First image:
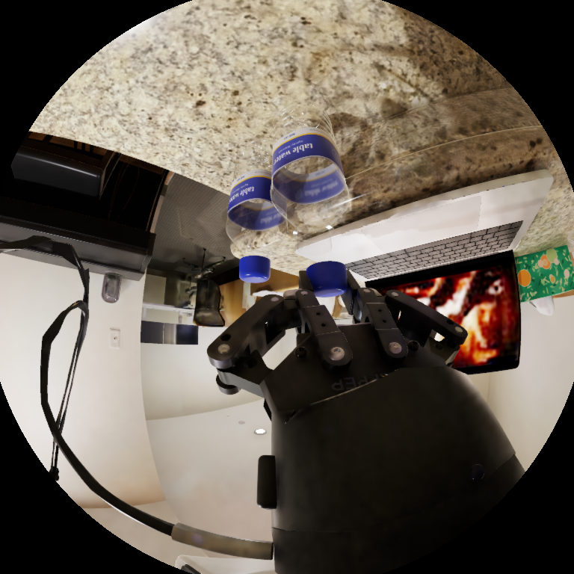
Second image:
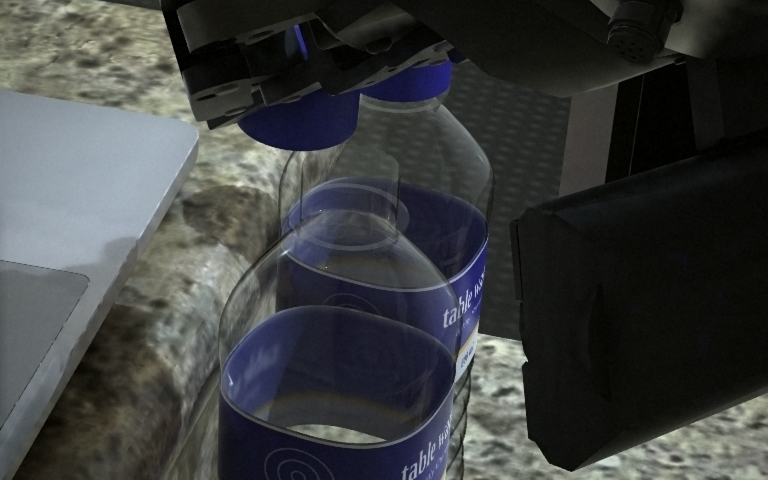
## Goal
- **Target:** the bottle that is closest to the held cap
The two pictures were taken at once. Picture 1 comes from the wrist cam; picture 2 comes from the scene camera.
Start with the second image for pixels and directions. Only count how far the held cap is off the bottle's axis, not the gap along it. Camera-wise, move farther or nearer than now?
Nearer
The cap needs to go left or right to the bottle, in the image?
Right
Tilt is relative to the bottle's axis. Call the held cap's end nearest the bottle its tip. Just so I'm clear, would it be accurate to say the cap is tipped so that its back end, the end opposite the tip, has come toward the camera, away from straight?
Yes
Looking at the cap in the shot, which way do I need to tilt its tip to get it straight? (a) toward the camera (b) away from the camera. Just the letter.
a
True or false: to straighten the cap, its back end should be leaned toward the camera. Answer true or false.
false
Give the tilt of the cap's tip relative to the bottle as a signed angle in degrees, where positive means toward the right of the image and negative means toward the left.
-2°
